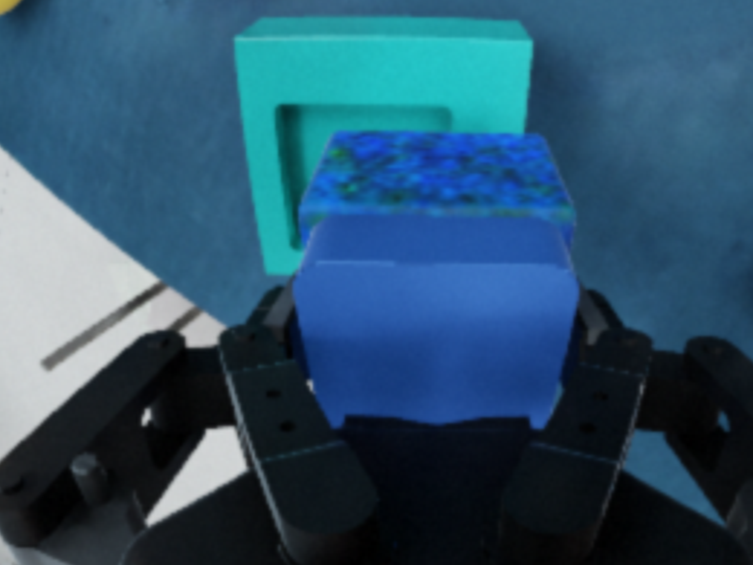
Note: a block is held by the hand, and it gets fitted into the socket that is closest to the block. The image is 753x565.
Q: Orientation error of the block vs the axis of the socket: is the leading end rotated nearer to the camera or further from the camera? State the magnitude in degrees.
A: 1 deg further

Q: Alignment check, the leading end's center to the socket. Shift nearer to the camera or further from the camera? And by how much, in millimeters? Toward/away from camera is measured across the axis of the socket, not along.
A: 8.4 mm further
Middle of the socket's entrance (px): (363, 184)
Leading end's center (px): (436, 225)
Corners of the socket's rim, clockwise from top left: (273, 103), (452, 106), (445, 255), (290, 250)
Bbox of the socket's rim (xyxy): [273, 103, 452, 255]
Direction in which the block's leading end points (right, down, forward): [-0.02, -0.48, 0.88]
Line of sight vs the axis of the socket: 30 deg
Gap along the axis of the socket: 35.9 mm
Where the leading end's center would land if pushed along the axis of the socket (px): (435, 172)
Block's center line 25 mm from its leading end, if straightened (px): (436, 274)
